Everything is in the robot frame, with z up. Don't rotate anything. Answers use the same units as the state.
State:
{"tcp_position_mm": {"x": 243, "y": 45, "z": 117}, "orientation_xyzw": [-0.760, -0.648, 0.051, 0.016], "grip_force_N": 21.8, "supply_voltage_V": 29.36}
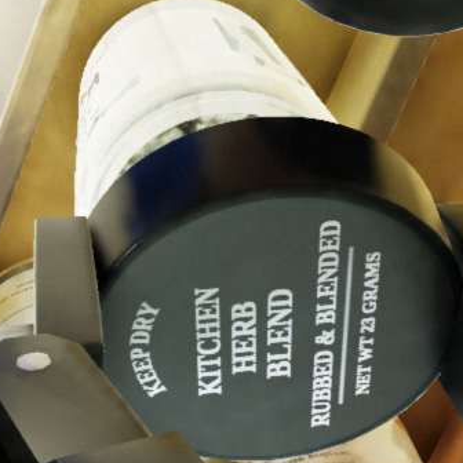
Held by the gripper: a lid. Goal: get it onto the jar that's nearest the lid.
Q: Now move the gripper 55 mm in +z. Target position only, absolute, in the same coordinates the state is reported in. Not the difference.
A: {"x": 243, "y": 45, "z": 172}
